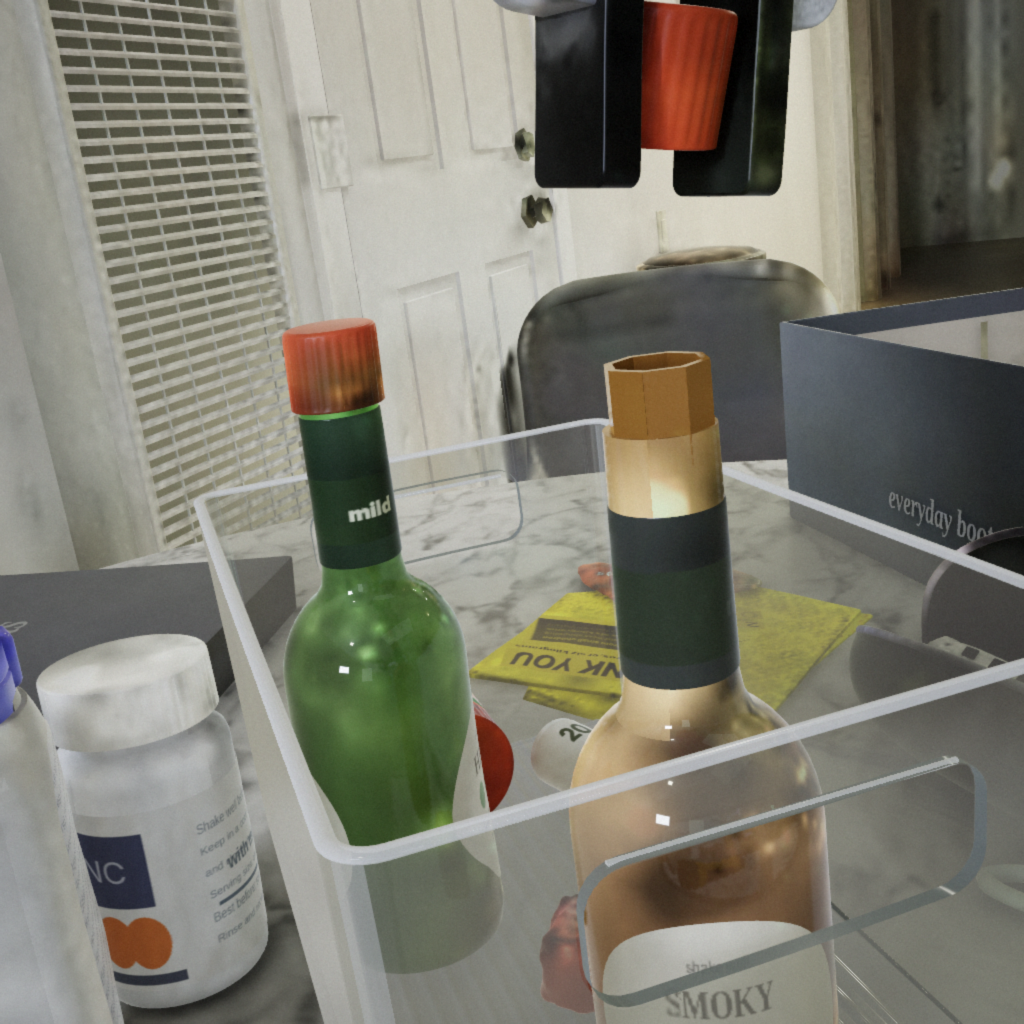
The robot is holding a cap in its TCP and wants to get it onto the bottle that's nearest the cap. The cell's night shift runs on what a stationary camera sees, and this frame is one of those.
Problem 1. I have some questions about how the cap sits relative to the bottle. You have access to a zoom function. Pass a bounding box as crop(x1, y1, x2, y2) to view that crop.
crop(380, 0, 1010, 630)
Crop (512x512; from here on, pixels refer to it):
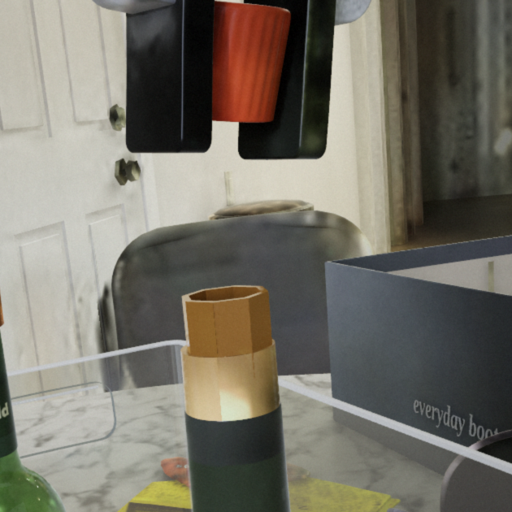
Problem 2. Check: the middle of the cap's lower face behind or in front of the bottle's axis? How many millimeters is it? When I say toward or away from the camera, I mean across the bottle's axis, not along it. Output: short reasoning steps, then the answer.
Leading end at (216, 116), bottle at (224, 293)
Gap along the axis ≈ 36.2 mm
Pushed straight on, it lands at (230, 291)
Its miss has a component of 1.7 px away from the viewer
Scale that way ≈ 0.8 px/mm
Offset = 1.7 / 0.8 = 2.1 mm
=> Behind, 2.1 mm
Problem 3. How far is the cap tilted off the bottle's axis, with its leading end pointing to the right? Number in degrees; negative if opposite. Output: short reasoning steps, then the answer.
Leading end at (216, 116)
20 mm back along its center line: (226, 11)
If it were straight, that would be at (207, 12)
The difference has a component of 18.9 px to the right
At about 5.11 px/mm, that's 18.9 / 5.11 = 3.7 mm
Its top leans asin(3.7 / 20) = 11° that way, so its leading end points to the left
=> -11
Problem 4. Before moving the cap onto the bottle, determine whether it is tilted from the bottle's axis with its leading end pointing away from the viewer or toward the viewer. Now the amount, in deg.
Away, 4°
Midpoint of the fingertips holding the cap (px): (226, 154)
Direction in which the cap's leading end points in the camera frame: [-0.06, 0.93, 0.37]
